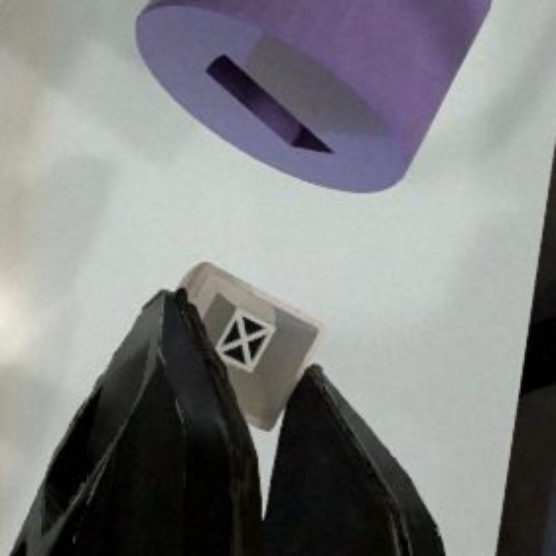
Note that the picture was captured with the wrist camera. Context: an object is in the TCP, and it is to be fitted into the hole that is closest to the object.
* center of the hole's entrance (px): [264, 107]
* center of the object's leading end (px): [257, 287]
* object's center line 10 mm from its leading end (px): [224, 347]
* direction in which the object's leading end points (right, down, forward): [0.48, -0.86, 0.14]
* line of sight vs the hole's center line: 67.8°
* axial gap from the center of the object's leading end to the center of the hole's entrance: 23.3 mm
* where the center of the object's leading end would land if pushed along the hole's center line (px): [327, 159]
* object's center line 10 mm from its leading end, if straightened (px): [223, 347]
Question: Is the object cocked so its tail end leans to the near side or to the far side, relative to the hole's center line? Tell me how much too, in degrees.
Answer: 14.1° to the far side
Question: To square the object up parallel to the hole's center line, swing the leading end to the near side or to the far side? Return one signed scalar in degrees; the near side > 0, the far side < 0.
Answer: -14.1
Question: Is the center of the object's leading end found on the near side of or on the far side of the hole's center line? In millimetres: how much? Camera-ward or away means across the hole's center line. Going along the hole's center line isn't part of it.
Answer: 5.6 mm to the far side
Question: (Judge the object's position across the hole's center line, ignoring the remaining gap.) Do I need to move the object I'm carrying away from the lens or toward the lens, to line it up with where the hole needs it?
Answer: I need to move it toward the lens.
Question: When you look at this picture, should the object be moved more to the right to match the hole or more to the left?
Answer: left
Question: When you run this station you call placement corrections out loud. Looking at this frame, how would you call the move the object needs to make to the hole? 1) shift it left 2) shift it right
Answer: 1
